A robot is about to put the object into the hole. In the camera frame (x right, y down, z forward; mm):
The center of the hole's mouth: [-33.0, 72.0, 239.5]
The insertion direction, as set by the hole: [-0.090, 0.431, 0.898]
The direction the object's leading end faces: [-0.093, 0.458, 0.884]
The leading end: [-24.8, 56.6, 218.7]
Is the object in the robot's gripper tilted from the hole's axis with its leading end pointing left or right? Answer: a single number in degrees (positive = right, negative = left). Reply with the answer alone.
0
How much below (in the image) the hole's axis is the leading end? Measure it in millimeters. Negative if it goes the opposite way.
-4.9
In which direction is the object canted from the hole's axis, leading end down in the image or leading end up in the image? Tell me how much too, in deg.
2 degrees down
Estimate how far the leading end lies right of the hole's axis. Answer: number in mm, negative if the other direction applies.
+5.9
